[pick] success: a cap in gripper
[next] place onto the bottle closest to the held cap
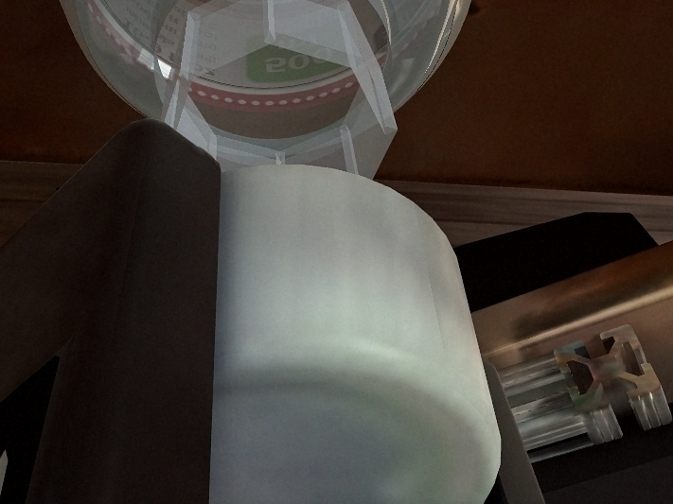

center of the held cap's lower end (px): (282, 303)
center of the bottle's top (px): (276, 138)
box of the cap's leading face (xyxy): [99, 162, 460, 410]
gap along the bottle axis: 20 mm
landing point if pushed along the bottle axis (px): (274, 159)
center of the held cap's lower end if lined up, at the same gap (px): (284, 279)

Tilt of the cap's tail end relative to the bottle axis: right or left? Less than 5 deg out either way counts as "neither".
neither

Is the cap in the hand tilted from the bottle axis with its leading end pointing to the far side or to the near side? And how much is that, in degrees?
1 deg to the near side

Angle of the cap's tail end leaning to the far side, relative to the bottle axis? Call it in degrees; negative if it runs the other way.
1

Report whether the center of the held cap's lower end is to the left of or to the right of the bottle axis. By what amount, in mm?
0 mm

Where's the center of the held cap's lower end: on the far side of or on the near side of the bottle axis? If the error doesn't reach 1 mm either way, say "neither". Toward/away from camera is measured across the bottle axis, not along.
far side

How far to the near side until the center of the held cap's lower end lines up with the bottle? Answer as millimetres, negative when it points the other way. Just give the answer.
3
